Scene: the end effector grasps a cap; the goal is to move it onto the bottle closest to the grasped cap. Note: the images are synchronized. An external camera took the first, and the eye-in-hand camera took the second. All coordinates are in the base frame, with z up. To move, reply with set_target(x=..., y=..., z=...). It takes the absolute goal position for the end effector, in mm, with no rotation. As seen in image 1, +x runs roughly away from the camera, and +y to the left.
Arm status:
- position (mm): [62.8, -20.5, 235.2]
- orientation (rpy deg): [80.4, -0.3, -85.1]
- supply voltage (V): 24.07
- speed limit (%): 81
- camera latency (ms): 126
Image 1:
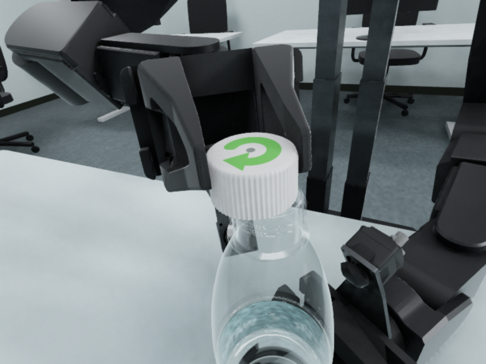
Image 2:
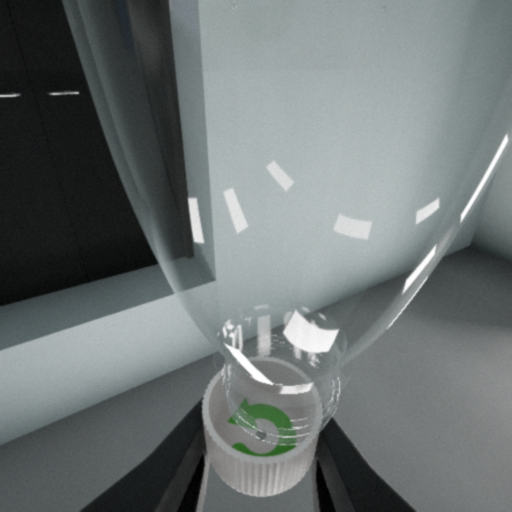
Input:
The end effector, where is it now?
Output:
[62.8, -20.5, 235.2]

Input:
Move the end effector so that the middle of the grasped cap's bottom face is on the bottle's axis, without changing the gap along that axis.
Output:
set_target(x=62.4, y=-25.1, z=235.2)

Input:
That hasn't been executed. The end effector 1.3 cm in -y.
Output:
set_target(x=62.8, y=-33.5, z=235.2)
